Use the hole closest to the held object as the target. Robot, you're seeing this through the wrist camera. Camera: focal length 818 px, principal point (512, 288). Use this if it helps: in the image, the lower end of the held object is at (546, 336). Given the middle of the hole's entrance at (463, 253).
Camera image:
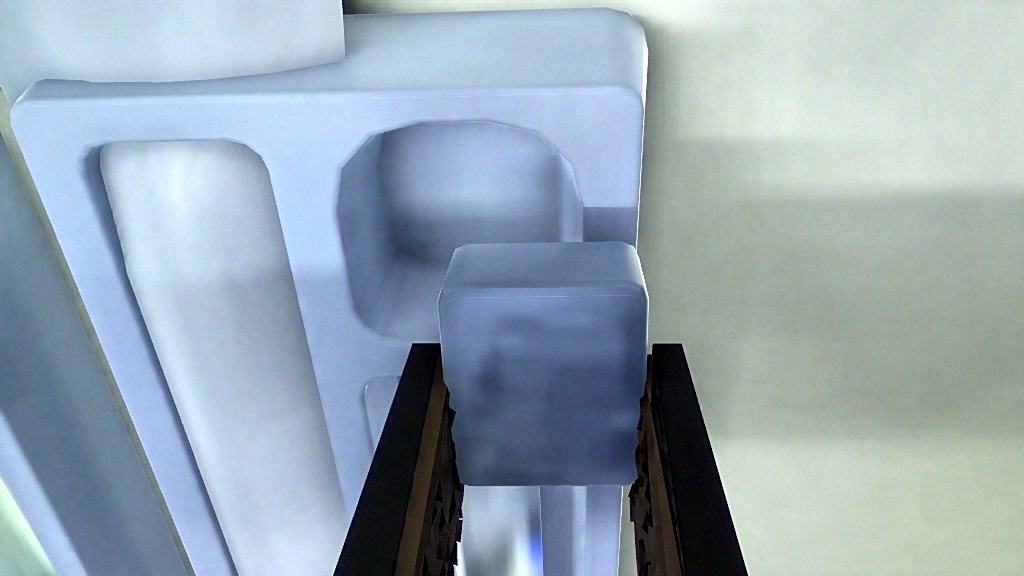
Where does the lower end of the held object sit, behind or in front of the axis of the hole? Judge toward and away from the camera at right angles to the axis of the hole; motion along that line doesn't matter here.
Behind

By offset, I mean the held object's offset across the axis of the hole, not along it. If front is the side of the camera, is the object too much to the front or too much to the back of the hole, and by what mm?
Too much to the back, 8.6 mm.

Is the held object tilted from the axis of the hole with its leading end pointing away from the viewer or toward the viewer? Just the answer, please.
Away

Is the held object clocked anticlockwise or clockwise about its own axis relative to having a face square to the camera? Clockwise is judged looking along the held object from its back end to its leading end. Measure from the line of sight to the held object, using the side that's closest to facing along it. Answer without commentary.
Anticlockwise

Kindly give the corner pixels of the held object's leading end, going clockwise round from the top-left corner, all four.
(451, 241), (637, 237), (633, 423), (464, 424)

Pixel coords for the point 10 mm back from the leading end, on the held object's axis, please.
(545, 367)

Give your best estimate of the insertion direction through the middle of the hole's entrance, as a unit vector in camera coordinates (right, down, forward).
[0.03, -0.57, 0.82]

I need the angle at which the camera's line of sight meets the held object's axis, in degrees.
27

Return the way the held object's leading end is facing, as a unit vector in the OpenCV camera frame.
[0.05, -0.39, 0.92]

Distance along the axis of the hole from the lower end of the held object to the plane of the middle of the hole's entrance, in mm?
8.8 mm

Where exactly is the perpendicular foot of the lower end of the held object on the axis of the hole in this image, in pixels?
(458, 284)

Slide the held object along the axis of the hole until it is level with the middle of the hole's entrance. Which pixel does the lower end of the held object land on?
(546, 303)
